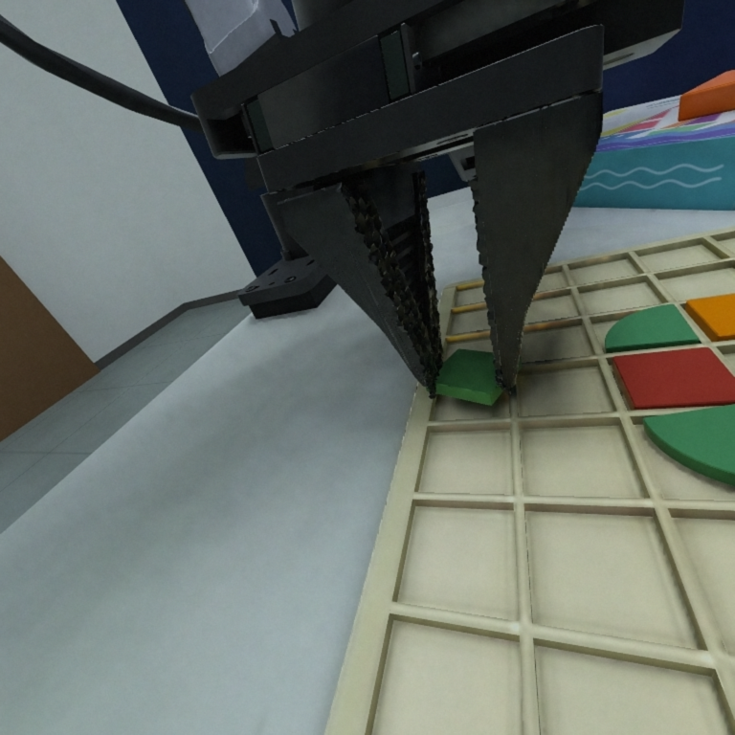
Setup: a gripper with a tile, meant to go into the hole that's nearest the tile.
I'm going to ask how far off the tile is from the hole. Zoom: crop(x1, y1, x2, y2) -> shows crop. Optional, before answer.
crop(390, 280, 580, 470)
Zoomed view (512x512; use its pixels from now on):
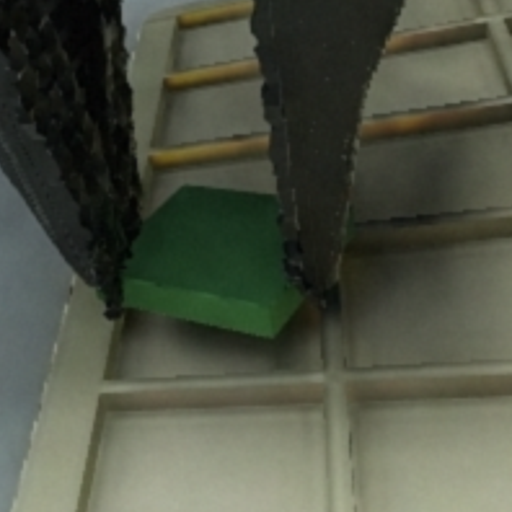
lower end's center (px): x=225, y=267
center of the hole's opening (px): x=213, y=305
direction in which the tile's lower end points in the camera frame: [0.26, 0.85, 0.45]
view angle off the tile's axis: 58°
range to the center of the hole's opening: 13.9 cm
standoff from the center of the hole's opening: 3.6 mm
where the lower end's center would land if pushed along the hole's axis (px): x=229, y=287
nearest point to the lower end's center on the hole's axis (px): x=209, y=285
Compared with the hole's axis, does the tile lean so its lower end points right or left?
left
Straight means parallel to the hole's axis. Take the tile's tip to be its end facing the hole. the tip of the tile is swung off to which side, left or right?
left
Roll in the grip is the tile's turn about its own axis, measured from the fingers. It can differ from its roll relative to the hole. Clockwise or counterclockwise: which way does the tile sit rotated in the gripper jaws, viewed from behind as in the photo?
Clockwise
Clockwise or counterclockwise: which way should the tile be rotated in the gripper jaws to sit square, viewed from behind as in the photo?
Counterclockwise
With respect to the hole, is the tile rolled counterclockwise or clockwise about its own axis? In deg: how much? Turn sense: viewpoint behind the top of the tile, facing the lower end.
clockwise, 24°
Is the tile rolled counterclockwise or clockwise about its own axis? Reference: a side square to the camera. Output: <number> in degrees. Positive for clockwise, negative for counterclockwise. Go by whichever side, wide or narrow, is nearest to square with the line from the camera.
+31
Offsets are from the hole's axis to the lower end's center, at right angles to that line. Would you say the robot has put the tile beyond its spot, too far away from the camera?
Yes
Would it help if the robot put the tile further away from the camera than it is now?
No
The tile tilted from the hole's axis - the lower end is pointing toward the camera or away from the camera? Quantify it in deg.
toward, 5°
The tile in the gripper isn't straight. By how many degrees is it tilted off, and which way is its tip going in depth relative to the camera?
5°, tip toward the camera
